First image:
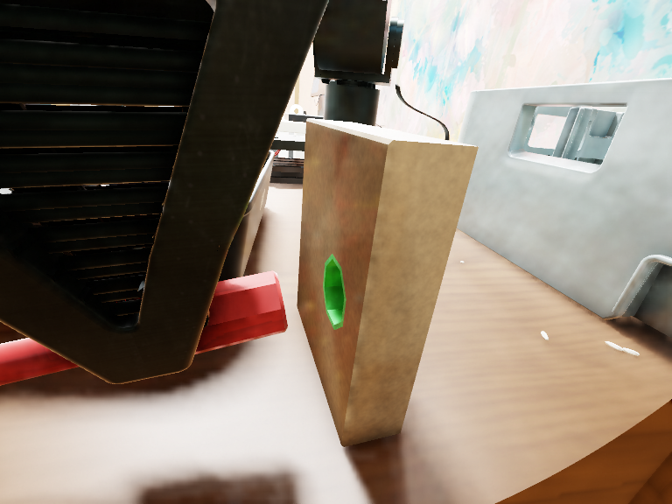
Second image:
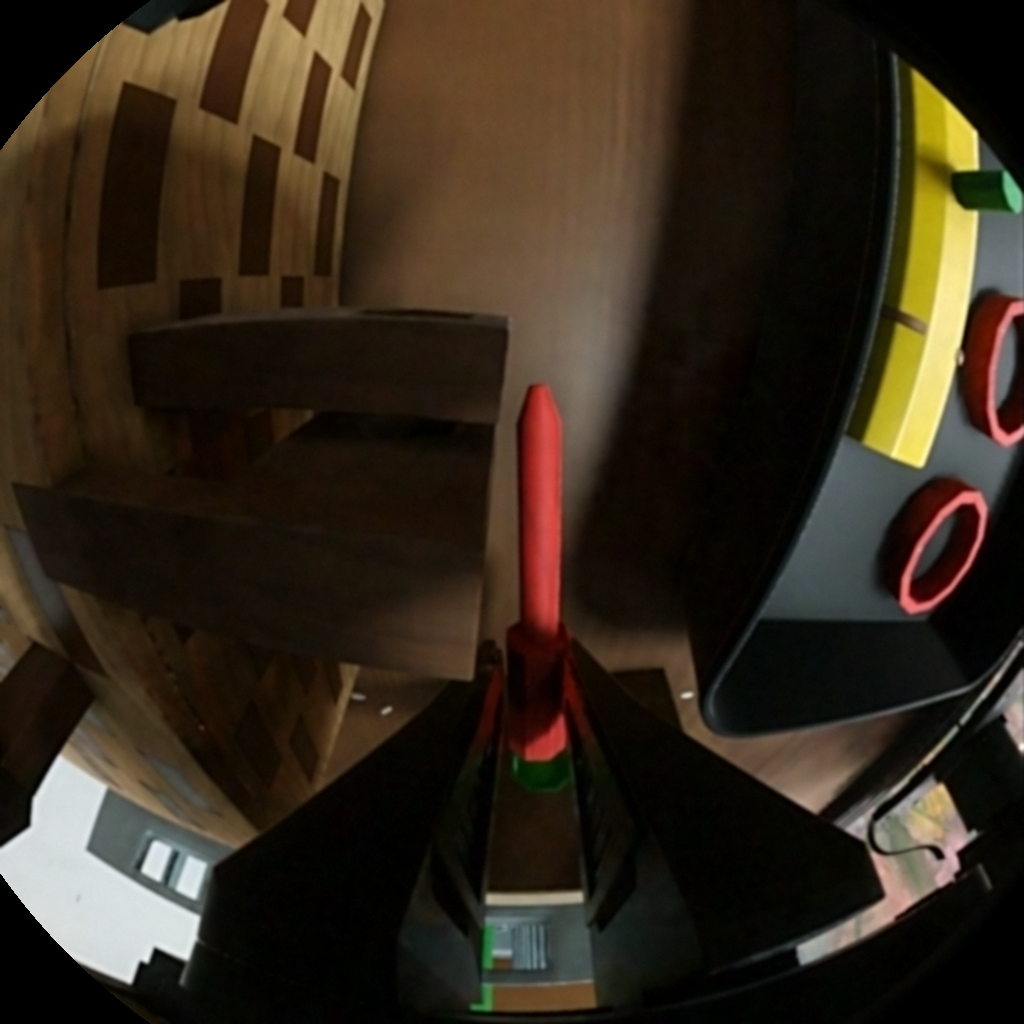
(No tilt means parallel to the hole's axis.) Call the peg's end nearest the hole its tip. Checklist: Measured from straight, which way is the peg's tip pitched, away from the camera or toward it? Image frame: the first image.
The tip is pitched 6° toward the camera.

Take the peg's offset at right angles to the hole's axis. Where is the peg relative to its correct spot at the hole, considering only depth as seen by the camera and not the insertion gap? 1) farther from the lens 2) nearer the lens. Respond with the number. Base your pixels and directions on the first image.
2

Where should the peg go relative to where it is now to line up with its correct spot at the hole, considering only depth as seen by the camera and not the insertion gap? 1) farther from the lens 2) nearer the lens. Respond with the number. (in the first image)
1

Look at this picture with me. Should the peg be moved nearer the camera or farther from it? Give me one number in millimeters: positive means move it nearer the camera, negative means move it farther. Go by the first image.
-2 mm

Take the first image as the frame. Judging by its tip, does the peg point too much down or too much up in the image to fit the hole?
up

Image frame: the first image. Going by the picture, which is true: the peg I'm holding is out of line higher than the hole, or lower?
lower

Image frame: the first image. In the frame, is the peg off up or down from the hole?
down

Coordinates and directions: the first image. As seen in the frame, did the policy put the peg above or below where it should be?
Below
